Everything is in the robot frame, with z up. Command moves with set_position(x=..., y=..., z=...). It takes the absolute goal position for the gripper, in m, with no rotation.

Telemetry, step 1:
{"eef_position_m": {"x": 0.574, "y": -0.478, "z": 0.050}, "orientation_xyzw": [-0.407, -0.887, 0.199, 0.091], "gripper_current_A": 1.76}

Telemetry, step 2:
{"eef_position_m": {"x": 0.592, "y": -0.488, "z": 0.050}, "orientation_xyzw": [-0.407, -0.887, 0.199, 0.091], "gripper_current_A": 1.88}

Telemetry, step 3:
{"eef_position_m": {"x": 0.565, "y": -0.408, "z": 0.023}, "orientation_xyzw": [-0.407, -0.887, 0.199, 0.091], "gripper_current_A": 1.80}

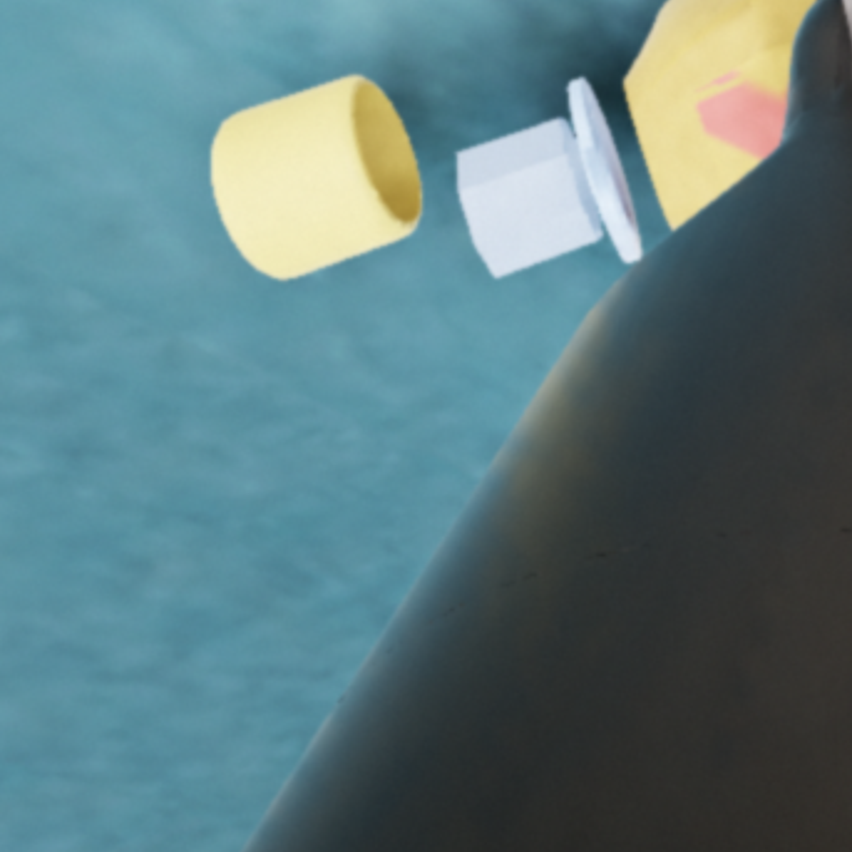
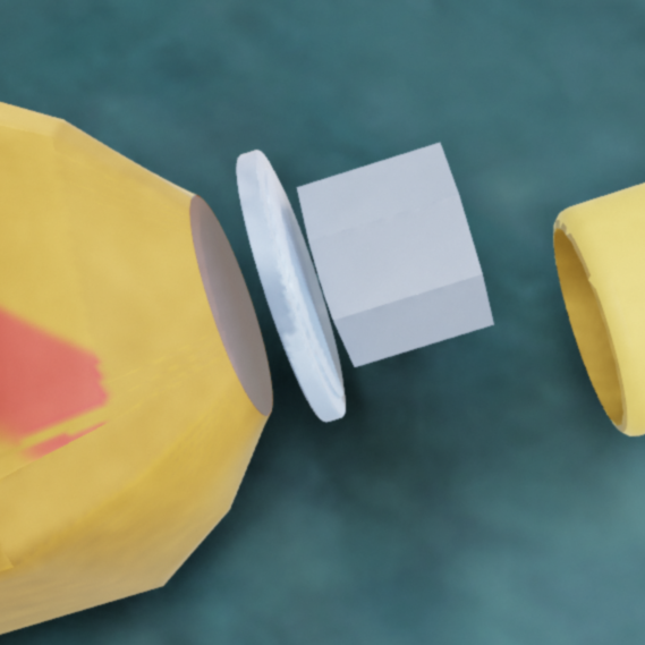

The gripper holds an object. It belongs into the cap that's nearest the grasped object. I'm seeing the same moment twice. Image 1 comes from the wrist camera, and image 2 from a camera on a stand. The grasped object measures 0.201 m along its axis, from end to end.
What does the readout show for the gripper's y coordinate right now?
-0.408 m

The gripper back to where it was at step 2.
set_position(x=0.592, y=-0.488, z=0.050)
